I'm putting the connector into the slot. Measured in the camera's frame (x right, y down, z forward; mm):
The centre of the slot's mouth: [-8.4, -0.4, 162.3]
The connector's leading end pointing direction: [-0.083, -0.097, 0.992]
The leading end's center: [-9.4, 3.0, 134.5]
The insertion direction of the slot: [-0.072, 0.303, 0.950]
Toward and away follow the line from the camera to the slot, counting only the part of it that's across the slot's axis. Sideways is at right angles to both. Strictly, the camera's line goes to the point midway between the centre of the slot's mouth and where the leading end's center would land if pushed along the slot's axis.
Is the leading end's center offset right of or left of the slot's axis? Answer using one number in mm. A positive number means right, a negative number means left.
-2.5

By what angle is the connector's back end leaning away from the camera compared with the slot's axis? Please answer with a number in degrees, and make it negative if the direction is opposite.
-23

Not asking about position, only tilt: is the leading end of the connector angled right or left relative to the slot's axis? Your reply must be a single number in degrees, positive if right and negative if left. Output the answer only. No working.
-2

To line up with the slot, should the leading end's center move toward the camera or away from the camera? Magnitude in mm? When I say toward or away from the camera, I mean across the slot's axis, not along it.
11.7 mm away
